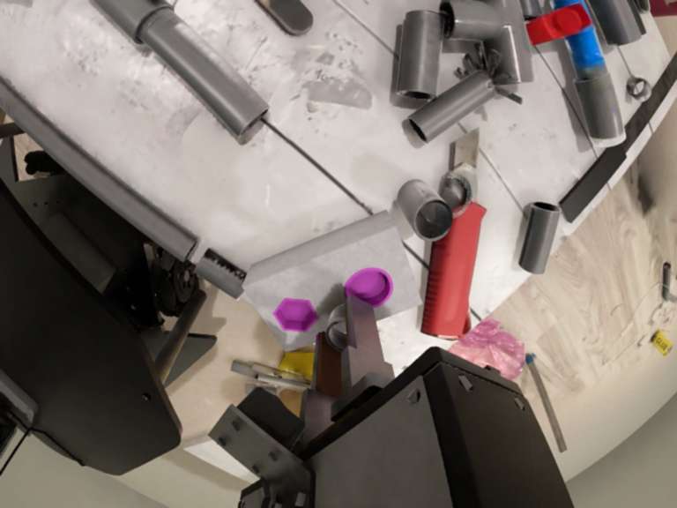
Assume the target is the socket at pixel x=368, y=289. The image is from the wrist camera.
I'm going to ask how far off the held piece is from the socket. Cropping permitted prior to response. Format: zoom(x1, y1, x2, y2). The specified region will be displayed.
zoom(240, 220, 400, 380)
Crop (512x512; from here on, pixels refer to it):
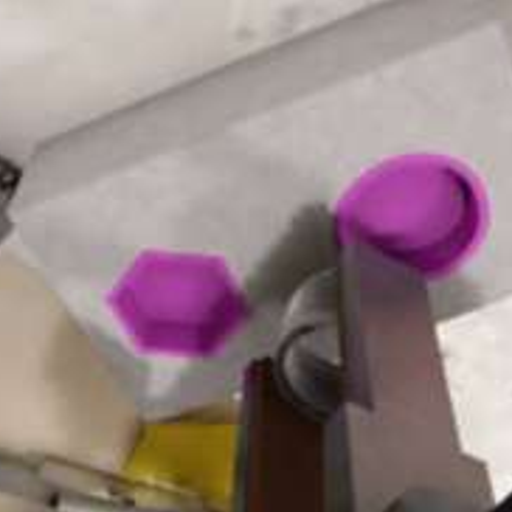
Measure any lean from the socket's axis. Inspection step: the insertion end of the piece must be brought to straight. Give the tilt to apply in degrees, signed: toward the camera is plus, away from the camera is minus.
5.6°
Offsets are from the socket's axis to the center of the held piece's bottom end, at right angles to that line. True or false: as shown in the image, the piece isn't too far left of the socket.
False
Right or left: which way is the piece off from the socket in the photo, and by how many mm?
Left, 15 mm
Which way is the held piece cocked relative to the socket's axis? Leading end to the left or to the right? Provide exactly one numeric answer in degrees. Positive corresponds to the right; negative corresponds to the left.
11.4
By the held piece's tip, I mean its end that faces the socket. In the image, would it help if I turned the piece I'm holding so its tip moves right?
No
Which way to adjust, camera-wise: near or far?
Near.
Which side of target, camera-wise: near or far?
Far.
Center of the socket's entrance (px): (410, 221)
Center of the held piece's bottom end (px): (351, 320)
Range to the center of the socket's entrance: 20.6 cm
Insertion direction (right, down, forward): [-0.05, -0.43, 0.90]
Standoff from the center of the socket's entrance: 15 mm
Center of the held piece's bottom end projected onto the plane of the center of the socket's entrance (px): (345, 278)
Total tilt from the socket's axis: 12.7°
